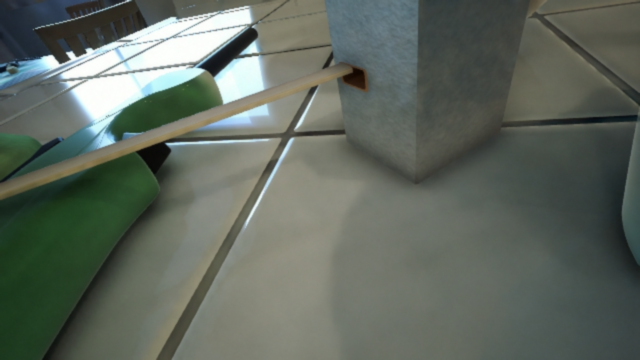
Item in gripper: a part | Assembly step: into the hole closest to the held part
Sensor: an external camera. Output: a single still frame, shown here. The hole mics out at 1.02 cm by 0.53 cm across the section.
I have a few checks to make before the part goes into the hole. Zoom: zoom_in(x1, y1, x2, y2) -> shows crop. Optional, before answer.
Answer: zoom_in(240, 0, 390, 150)
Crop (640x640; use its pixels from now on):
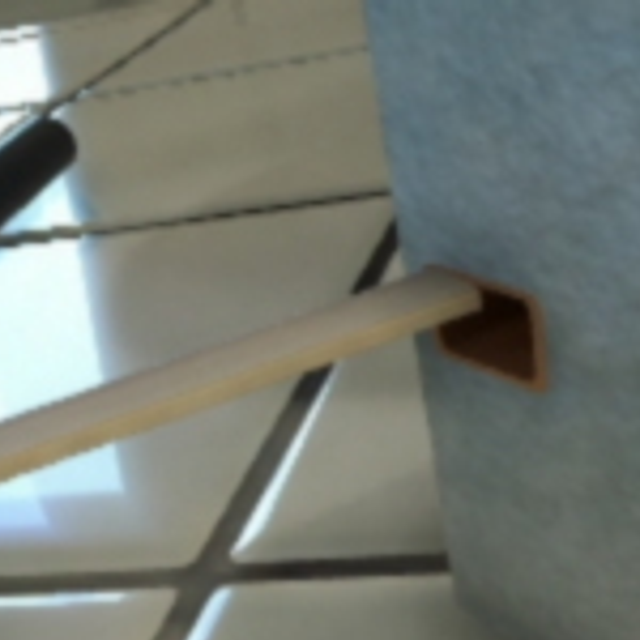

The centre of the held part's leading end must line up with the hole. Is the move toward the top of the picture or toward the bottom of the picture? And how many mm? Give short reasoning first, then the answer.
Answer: Leading end at (457, 286), hole at (483, 327)
Gap along the axis ≈ 0.5 mm
Pushed straight in, it lands at (464, 284)
Its miss has a component of 47.1 px toward the top of the picture
Scale that way ≈ 16.43 px/mm
Offset = 47.1 / 16.43 = 2.9 mm
Final answer: 2.9 mm down

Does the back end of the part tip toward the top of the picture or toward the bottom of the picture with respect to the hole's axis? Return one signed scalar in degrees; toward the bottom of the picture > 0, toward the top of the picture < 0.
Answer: -4

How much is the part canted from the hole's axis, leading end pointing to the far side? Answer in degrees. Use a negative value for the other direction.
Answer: -9

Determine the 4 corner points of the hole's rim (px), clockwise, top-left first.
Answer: (431, 271), (529, 302), (537, 385), (442, 349)

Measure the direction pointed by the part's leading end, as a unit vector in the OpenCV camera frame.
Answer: [0.91, -0.39, 0.18]

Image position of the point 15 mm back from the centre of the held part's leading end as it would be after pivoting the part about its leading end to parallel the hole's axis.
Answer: (256, 374)
